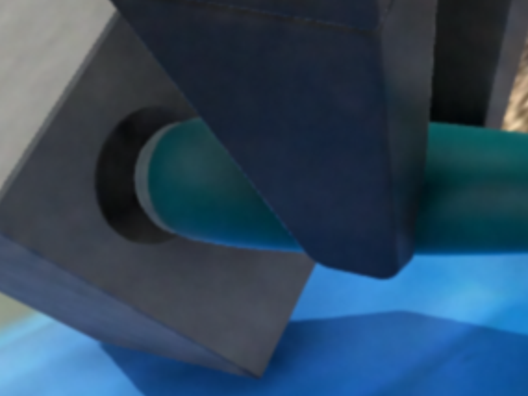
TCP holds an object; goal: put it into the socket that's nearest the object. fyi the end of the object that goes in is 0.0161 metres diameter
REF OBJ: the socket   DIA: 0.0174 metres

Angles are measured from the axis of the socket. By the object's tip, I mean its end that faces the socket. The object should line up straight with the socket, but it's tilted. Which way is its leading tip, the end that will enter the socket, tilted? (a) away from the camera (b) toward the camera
b

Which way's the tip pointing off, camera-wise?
Toward the camera.

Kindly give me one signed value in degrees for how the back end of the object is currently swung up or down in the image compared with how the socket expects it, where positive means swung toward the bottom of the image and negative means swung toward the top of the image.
-6°

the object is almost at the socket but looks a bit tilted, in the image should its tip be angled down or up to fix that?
its tip should be angled up.

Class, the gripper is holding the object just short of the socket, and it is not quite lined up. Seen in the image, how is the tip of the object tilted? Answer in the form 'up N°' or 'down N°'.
down 6°
